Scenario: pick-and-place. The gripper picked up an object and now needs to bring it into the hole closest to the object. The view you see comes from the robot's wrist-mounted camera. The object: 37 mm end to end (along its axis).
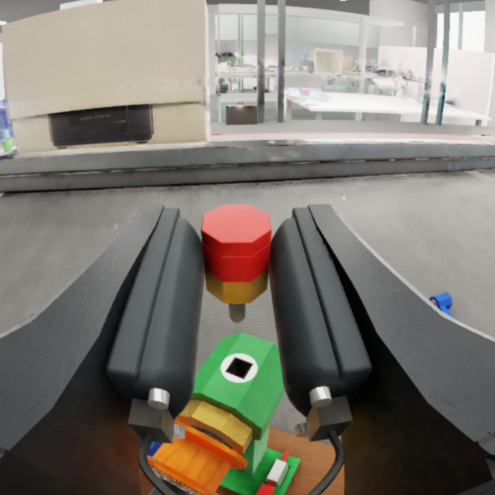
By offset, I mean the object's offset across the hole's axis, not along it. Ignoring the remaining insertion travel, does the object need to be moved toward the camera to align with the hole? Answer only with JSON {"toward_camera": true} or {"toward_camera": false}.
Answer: {"toward_camera": true}

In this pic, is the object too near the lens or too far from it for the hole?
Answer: Too far

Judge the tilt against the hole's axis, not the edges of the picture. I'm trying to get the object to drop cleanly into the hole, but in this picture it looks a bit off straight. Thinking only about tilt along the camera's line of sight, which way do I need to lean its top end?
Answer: Away from the camera

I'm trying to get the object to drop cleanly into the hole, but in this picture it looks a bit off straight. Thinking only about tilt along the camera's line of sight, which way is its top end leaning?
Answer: Toward the camera

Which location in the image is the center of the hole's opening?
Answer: (239, 367)

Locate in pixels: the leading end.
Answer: (237, 318)

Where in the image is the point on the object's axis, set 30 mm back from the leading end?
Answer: (236, 244)

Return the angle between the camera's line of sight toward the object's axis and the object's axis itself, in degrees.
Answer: 37.4°

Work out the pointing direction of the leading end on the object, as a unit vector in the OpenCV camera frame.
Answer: [-0.02, 0.90, 0.43]

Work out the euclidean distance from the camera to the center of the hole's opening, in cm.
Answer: 11.6 cm

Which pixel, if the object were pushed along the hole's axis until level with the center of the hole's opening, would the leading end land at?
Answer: (239, 361)

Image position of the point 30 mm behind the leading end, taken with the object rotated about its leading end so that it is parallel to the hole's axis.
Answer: (234, 240)
